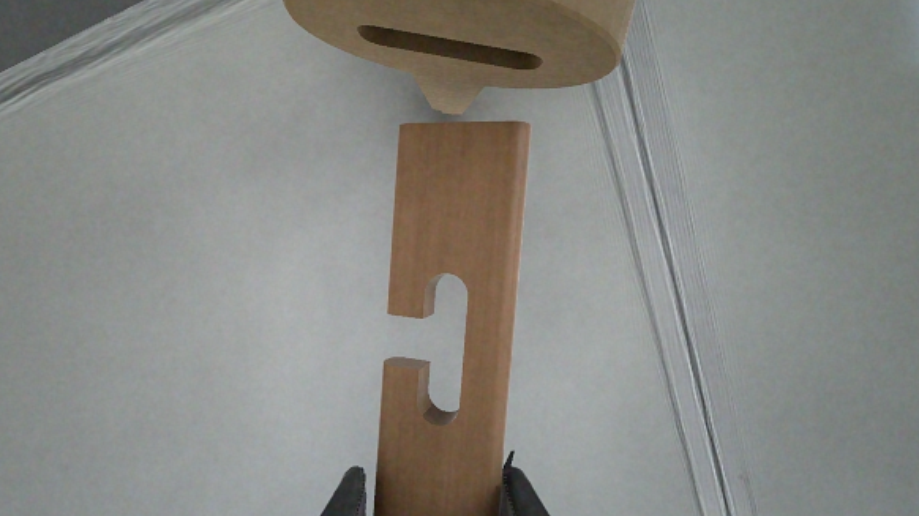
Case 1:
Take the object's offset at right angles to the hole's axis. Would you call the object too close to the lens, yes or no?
No
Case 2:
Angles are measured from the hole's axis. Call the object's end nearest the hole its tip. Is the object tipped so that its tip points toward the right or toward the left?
Its tip points toward the left.
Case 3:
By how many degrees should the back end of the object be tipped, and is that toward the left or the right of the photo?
6°, toward the left.
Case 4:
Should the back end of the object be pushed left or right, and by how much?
Left, 6°
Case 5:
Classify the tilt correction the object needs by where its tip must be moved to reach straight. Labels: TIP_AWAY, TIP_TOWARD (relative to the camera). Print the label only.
TIP_TOWARD
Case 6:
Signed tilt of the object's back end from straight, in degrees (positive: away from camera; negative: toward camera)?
-10°
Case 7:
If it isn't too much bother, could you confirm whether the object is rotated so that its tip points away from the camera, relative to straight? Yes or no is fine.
Yes
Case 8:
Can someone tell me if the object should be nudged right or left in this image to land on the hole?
It should be nudged left.
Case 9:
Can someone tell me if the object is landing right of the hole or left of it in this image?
It's landing right of it.
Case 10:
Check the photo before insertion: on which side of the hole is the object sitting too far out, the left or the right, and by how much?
The right, 5 mm
